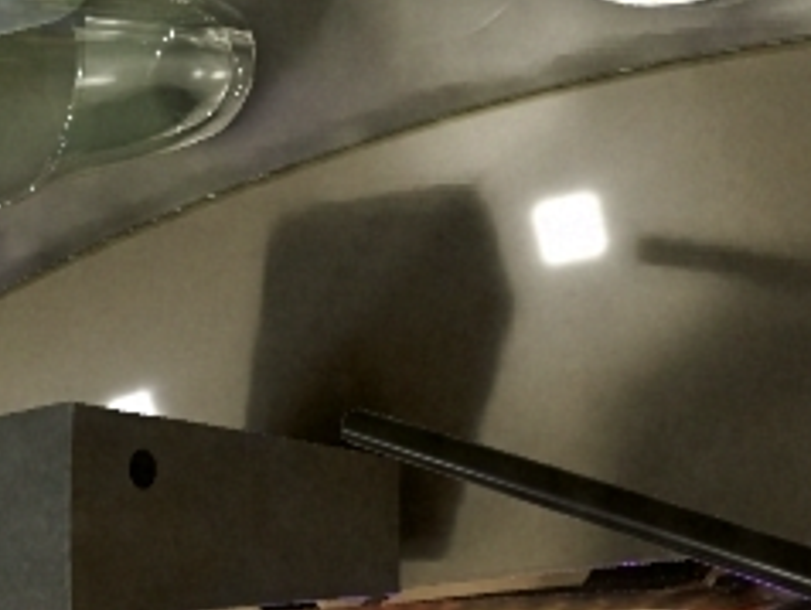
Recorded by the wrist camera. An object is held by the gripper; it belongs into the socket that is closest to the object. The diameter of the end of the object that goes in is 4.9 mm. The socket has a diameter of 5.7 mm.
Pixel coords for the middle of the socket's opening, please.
[142, 469]

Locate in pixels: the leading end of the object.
[348, 423]

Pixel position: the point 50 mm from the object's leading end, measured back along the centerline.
[700, 536]

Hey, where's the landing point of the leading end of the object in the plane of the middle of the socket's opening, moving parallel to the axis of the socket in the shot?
[172, 443]

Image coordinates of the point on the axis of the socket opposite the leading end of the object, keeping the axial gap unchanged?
[321, 451]

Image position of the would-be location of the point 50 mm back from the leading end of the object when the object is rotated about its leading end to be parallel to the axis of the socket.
[728, 399]

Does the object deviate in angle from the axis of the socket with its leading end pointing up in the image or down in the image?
up

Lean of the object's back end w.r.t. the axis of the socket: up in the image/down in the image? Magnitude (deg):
down, 17 degrees

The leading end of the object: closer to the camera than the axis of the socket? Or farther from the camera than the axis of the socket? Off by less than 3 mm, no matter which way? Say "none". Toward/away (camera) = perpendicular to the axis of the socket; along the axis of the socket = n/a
farther

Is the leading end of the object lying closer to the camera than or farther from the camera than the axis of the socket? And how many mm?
farther, 6.8 mm

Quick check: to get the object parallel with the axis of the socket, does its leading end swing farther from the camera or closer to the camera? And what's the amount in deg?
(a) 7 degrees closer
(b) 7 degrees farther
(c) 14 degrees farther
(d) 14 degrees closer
a

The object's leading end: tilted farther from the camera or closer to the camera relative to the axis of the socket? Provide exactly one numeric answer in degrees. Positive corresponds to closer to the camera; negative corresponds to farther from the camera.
-7

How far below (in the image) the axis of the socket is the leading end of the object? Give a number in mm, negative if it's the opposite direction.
-3.1

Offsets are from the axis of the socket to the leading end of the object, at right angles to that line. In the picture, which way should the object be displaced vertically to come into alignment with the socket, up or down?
Down
